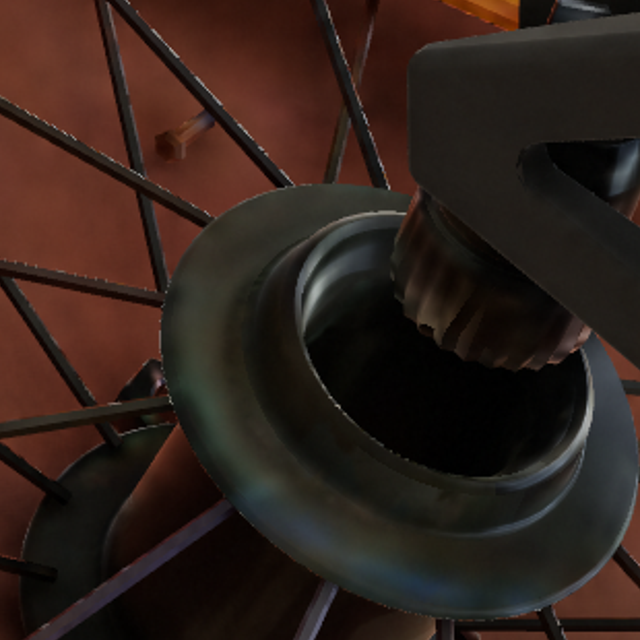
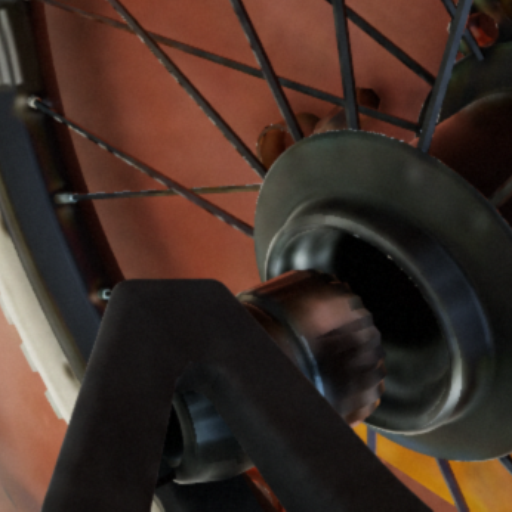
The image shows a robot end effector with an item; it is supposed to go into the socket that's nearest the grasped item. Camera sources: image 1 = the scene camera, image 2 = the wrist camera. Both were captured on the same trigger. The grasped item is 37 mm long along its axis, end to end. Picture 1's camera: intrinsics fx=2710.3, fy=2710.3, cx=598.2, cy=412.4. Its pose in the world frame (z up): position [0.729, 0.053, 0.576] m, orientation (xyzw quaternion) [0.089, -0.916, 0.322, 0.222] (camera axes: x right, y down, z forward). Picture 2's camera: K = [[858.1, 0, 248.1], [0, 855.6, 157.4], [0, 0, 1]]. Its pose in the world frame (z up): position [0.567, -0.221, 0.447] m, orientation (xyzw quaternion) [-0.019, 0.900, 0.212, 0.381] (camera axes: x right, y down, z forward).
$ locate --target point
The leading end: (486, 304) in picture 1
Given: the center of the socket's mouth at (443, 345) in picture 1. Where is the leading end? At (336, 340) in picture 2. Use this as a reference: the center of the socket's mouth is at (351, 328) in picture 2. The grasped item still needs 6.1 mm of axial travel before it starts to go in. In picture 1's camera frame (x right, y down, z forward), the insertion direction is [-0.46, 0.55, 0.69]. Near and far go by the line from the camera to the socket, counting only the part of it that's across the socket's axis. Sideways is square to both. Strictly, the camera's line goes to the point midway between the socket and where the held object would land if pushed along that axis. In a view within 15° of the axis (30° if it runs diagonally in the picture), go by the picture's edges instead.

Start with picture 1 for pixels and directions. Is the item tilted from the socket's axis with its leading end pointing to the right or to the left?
Right
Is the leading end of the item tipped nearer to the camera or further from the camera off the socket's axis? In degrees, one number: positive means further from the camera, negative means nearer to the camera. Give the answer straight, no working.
-4
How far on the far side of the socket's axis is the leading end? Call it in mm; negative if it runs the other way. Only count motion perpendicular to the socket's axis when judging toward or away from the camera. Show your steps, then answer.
Picture 1: leading end at (486, 304), socket at (443, 345)
Picture 2: leading end at (336, 340), socket at (351, 328)
Let g be the gap along the axis, d the offset away from picture 1's camera, and s the offset to the right in picture 1
s ≈ 1.1 mm
In picture 1 it looks 6.5 mm out along the axis: 0.71 g + 0.71 d = 6.5
In picture 2 it looks 2.8 mm out along the axis: 0.79 g - 0.58 d - 0.2 s = 2.8
Solving: g = 6.1 mm, d = 3.1 mm
Answer: 3.1
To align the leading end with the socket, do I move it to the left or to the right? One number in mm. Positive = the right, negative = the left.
-1.1
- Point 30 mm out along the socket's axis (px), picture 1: (566, 180)
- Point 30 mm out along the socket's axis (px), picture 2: (213, 438)
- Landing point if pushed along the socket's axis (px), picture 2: (361, 320)
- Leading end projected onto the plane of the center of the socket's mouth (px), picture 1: (463, 335)
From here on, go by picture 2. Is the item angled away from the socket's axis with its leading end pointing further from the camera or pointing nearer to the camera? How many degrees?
0°
